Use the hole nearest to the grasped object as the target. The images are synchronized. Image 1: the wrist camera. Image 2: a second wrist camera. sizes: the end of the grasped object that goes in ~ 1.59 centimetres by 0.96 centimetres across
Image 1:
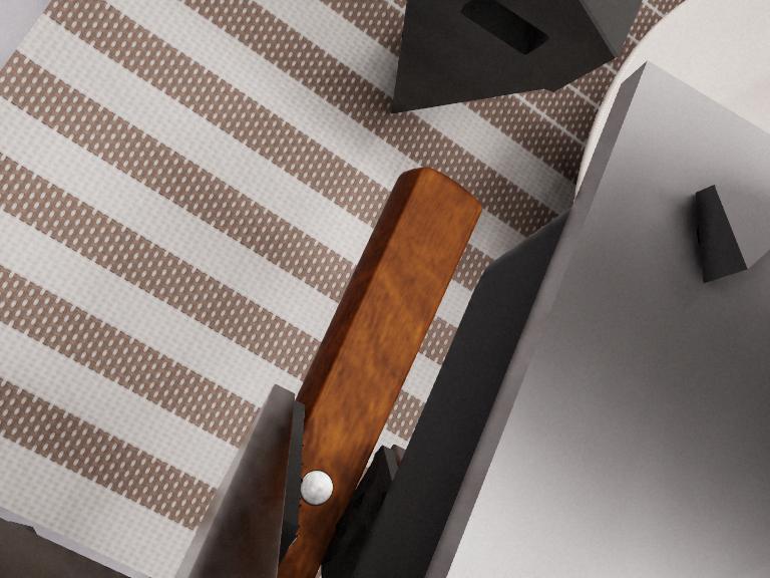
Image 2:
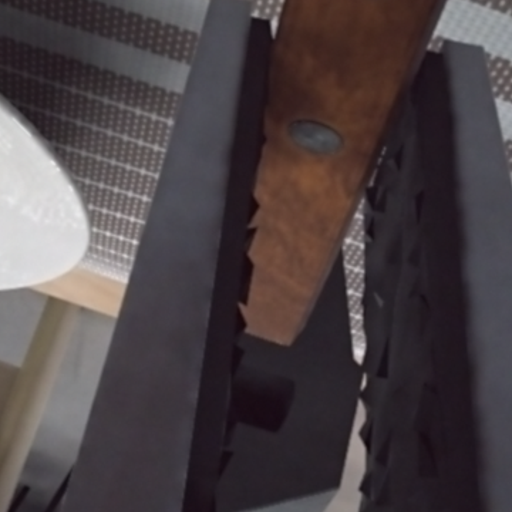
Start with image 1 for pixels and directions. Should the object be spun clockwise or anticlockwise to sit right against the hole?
anticlockwise
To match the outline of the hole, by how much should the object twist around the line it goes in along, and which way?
Anticlockwise, 3°.
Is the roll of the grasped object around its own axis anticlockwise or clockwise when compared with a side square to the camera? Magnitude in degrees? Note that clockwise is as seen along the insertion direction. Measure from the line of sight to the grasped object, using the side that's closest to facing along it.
clockwise, 19°
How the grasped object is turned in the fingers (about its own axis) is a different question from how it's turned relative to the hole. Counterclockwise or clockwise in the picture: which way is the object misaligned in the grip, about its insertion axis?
clockwise
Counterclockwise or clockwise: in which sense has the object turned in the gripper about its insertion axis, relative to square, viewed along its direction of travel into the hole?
Clockwise
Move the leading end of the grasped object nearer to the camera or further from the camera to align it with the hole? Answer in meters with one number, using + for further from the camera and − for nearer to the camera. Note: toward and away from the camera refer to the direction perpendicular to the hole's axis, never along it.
-0.0016
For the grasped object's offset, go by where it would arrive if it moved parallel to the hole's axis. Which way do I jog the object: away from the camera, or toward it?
toward
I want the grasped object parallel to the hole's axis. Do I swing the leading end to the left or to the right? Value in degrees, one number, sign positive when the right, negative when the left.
0
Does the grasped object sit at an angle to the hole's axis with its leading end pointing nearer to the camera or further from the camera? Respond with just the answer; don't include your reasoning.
further
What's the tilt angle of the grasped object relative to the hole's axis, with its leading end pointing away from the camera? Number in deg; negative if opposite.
4
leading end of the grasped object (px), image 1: (443,183)
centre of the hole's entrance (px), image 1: (503,24)
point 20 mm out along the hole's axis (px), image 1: (463,110)
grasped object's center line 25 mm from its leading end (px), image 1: (390,299)
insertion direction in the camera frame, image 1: [0.41, -0.89, 0.20]
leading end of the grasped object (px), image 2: (257,307)
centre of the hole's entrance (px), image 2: (246,395)
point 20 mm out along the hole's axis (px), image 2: (260,353)
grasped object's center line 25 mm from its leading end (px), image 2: (281,240)
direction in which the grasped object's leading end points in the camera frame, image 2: [-0.12, 0.44, 0.89]
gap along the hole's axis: 0.0347 m
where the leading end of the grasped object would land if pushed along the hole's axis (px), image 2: (233,386)
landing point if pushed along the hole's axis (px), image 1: (512,33)
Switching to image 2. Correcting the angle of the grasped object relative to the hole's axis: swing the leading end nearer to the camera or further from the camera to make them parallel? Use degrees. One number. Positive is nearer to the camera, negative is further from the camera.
3
